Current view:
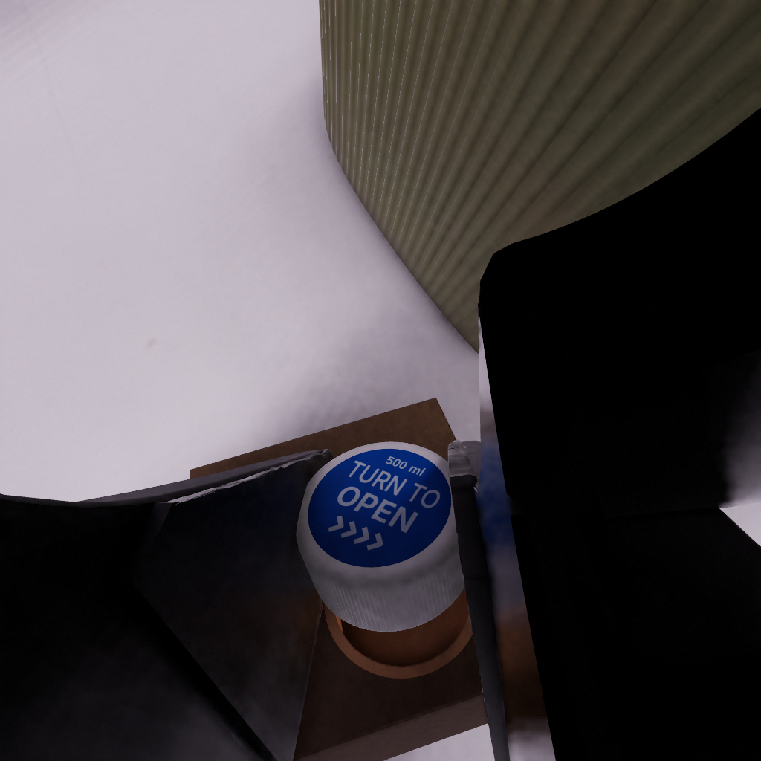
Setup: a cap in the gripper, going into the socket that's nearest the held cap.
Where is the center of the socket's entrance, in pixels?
(401,591)
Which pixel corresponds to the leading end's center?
(391,551)
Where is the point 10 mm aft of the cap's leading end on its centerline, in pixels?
(383,519)
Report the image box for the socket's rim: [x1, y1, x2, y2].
[334, 529, 470, 666]
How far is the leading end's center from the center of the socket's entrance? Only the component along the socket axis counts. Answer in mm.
30.0 mm
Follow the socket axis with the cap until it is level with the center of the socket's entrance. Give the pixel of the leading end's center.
(406,612)
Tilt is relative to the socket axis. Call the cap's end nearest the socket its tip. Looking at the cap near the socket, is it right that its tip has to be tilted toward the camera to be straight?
No
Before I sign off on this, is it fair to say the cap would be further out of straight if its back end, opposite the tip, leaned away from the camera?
Yes
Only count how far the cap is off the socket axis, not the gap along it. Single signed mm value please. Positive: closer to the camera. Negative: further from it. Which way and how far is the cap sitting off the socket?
5.0
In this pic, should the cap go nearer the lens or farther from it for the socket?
Farther
